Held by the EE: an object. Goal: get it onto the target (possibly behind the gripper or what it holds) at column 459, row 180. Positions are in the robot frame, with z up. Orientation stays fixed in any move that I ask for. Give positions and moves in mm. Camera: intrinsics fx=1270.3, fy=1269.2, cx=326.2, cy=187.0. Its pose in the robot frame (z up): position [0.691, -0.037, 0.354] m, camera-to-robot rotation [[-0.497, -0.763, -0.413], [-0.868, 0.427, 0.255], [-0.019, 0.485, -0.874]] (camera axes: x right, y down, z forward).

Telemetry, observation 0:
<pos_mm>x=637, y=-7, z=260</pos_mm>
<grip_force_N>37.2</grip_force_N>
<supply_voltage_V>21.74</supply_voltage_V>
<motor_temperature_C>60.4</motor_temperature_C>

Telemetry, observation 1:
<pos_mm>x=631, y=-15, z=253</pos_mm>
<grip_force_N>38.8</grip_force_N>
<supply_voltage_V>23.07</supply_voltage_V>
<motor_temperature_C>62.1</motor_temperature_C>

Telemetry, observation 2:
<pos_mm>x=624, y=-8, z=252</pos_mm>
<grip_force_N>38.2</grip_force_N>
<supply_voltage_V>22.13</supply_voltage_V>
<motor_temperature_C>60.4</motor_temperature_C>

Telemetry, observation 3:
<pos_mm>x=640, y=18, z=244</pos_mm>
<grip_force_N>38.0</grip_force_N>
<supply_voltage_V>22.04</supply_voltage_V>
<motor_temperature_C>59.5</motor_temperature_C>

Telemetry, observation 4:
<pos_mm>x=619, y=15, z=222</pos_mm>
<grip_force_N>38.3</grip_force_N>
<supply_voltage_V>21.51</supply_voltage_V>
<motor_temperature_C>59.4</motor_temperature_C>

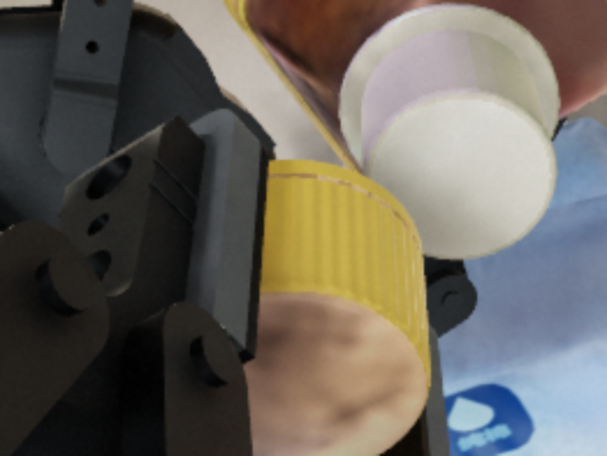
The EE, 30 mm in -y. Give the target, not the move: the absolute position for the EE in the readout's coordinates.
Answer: x=619, y=-15, z=222
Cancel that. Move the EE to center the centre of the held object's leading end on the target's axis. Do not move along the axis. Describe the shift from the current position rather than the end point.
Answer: x=-6, y=-21, z=0
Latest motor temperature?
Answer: 59.4 C
